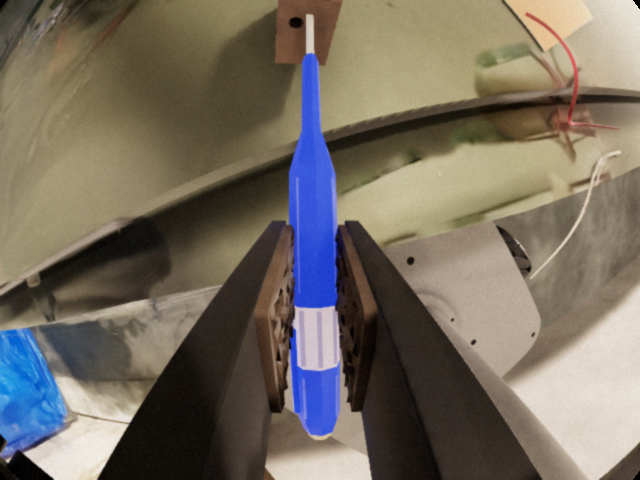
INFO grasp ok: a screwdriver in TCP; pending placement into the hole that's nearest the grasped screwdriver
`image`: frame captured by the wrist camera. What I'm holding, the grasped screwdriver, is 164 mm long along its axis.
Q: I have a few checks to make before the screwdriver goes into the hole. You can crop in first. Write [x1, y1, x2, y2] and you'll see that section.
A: [260, 0, 360, 100]
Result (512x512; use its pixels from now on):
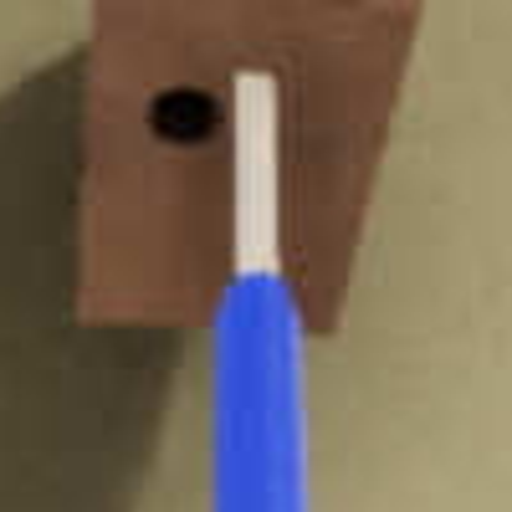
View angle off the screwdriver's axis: 39°
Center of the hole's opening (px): (184, 116)
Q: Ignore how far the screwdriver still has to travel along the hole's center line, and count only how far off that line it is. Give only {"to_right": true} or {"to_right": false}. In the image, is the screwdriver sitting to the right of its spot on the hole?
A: {"to_right": true}
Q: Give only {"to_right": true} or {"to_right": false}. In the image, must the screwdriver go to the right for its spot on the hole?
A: {"to_right": false}
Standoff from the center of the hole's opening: 0.4 mm
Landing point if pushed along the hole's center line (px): (254, 71)
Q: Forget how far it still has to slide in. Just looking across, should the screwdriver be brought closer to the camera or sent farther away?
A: farther away
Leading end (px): (254, 74)
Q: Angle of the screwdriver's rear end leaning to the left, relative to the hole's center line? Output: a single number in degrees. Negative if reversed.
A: 0
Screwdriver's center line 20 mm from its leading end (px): (256, 226)
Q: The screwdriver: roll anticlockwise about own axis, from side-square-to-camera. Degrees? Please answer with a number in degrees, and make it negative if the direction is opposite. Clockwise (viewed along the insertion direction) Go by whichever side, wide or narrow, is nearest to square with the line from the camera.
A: -8
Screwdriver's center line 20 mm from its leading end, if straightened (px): (259, 207)
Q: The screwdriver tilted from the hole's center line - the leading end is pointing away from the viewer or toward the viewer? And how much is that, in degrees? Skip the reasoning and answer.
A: 6° toward
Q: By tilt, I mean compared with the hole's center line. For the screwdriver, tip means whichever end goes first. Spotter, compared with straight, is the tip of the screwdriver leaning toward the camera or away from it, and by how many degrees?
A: Toward the camera, 6°
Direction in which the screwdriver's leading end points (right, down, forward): [-0.03, -1.00, 0.06]
